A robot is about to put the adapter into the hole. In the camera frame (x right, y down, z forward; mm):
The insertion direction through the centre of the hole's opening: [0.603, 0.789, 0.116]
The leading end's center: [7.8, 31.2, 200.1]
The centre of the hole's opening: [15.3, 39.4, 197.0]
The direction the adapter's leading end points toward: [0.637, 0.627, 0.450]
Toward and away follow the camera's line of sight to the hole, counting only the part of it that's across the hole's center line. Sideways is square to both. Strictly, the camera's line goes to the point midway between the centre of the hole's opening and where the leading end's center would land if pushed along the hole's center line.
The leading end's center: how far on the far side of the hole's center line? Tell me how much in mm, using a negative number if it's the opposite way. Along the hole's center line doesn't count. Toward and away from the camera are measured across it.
4.5

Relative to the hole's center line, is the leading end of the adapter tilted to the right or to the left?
right

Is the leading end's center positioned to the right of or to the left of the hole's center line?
left

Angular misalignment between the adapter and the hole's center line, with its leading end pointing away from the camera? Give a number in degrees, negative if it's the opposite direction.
20
